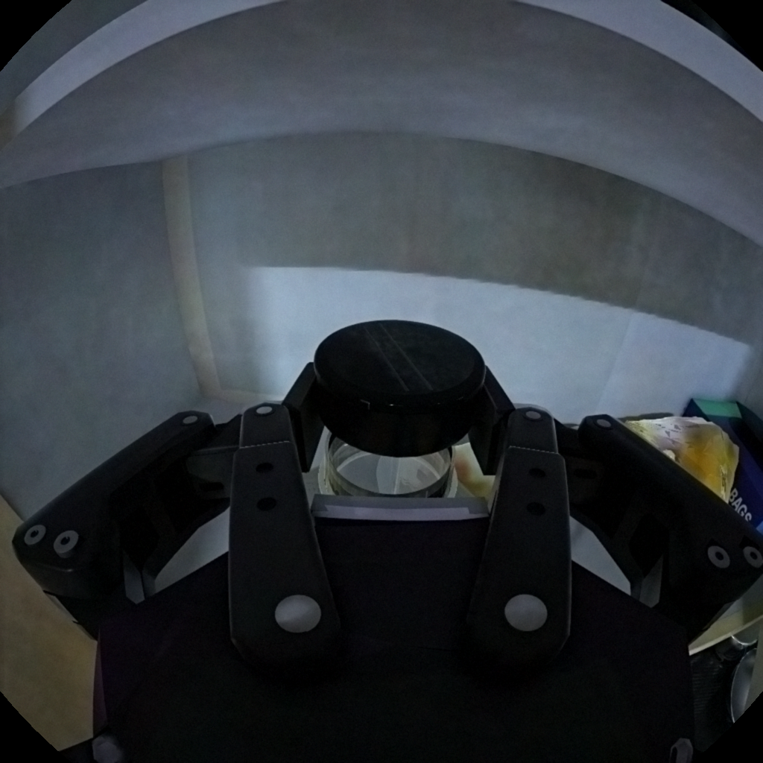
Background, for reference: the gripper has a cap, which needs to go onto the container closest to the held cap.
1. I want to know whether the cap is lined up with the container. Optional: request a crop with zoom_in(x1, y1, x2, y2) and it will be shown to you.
zoom_in(270, 260, 550, 540)
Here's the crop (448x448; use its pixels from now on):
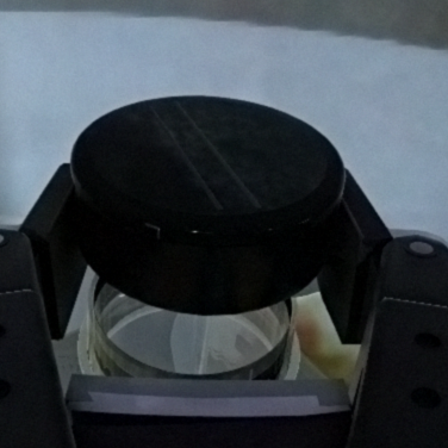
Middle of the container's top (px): x=193, y=295
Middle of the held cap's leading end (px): x=203, y=226
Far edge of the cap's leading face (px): x=208, y=163
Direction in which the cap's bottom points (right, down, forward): [-0.04, 0.84, 0.55]
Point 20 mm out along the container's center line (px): x=199, y=226
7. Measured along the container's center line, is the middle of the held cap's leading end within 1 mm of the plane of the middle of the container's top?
No
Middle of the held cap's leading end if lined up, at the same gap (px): x=198, y=237
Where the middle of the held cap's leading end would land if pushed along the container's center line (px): x=198, y=284
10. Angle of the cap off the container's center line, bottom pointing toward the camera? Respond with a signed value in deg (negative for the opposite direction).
0
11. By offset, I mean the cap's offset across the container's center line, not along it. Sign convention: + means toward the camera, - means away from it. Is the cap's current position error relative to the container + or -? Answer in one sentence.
The error is -.
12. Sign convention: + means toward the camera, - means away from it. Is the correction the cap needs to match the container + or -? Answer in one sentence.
The correction is +.
